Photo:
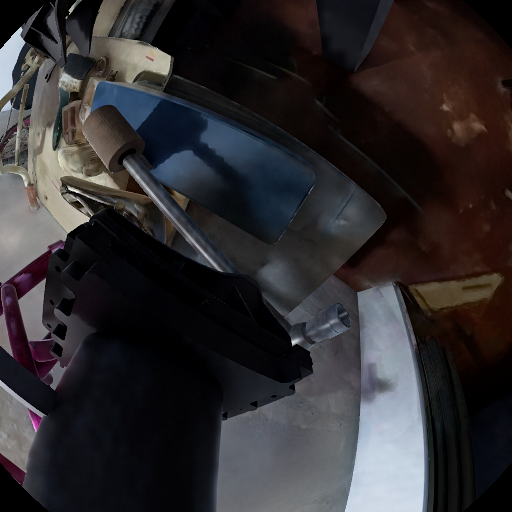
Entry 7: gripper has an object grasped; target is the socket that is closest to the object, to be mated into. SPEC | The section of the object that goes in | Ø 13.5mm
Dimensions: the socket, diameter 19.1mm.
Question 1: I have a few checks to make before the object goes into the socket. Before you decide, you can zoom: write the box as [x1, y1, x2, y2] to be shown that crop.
[80, 100, 180, 200]
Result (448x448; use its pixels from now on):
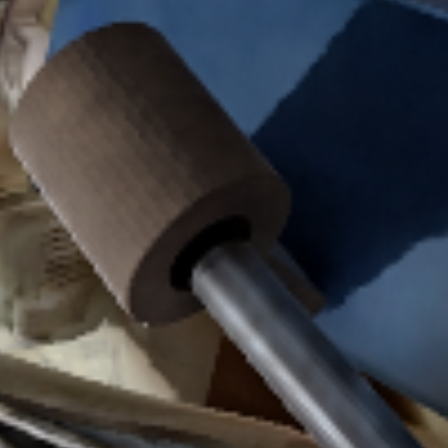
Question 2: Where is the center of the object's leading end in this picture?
(218, 264)
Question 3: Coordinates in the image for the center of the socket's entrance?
(210, 253)
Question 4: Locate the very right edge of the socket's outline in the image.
(250, 220)
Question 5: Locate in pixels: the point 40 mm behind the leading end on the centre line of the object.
(331, 398)
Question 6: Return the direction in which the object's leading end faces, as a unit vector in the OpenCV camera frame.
[-0.68, -0.73, -0.05]
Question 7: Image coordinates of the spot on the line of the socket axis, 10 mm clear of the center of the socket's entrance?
(237, 288)
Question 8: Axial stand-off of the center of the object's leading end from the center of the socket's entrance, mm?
2 mm
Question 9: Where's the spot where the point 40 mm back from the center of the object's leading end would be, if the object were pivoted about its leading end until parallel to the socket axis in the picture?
(335, 410)
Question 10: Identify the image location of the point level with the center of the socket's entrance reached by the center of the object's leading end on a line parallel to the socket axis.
(214, 258)
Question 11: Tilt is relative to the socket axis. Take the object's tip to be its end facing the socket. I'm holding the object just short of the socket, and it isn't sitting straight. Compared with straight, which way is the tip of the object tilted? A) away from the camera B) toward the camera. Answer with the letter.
A
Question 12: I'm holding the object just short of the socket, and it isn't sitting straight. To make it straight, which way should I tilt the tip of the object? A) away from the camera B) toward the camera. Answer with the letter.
B
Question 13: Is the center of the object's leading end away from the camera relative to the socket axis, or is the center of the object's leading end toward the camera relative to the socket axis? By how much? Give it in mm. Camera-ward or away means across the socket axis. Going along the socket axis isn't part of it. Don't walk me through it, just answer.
Away, 3 mm
